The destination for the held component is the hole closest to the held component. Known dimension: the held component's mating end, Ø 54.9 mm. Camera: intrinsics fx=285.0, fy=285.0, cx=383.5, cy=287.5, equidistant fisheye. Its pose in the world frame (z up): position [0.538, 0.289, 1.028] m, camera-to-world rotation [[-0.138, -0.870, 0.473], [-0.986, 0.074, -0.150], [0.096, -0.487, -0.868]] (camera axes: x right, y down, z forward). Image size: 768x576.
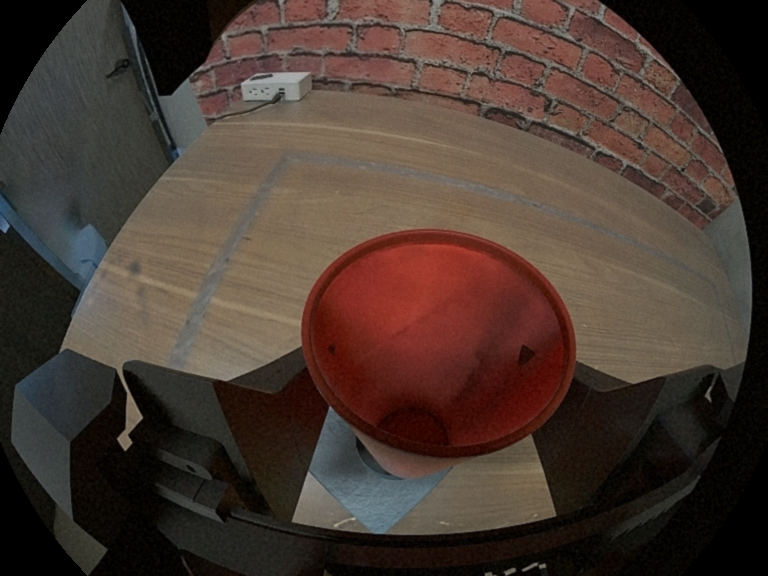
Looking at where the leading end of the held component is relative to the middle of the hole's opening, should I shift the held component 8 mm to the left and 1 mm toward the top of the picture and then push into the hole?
Not yet. Tilt the held component's back end 6° to the right and 16° toward the bottom of the picture, pivoting on its leading end. Then make that move, and guide it straight in.
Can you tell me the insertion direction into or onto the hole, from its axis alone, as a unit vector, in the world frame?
[0.00, 0.00, -1.00]
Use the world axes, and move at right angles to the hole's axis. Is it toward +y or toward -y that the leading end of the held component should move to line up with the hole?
+y
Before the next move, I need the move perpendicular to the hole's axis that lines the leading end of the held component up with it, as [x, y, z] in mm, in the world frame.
[1.9, 7.4, 0.0]
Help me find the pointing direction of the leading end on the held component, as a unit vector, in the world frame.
[-0.28, -0.07, -0.96]
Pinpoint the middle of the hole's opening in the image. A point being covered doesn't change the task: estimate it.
[397, 441]
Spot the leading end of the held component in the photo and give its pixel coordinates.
[410, 442]
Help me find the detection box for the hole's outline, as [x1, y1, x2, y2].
[355, 401, 437, 480]
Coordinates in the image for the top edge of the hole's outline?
[397, 401]
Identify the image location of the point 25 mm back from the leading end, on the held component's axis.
[413, 432]
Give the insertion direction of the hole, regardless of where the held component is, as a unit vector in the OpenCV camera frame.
[-0.10, 0.49, 0.87]
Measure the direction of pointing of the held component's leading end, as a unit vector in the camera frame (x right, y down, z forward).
[0.01, 0.71, 0.71]
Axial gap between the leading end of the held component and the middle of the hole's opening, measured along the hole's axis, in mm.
Can't tell exactly when looking along the axis: probably 6 to 28 mm. A side view would help.
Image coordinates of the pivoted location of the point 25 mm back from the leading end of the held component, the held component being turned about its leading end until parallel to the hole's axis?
[418, 443]
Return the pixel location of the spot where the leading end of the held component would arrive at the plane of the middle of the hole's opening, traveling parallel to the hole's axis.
[408, 442]
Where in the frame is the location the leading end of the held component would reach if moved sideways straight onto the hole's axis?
[399, 441]
